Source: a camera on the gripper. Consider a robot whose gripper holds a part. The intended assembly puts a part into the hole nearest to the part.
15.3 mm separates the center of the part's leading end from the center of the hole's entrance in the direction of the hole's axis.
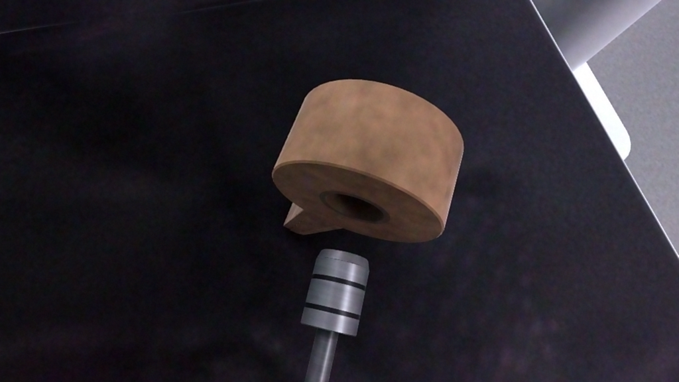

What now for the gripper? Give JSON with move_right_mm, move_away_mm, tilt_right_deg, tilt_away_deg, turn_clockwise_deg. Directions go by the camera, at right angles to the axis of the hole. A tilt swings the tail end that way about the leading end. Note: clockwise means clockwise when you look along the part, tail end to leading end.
{"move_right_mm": -2.1, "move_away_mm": -5.1, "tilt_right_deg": -6, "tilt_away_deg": -2, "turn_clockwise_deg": 0}

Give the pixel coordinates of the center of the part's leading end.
(344, 255)

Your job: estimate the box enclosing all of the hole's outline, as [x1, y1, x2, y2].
[325, 193, 384, 221]

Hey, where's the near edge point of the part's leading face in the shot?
(346, 251)

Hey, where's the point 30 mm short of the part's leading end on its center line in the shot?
(323, 350)

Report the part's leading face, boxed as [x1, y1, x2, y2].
[320, 248, 369, 262]

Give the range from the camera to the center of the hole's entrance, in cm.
12.8 cm

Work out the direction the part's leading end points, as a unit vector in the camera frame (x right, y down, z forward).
[0.22, -0.92, 0.32]

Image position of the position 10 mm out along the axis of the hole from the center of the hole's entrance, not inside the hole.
(344, 235)

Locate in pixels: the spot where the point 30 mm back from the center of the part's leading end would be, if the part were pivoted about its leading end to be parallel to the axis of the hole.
(313, 347)

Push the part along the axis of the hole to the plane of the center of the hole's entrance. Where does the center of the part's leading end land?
(358, 214)
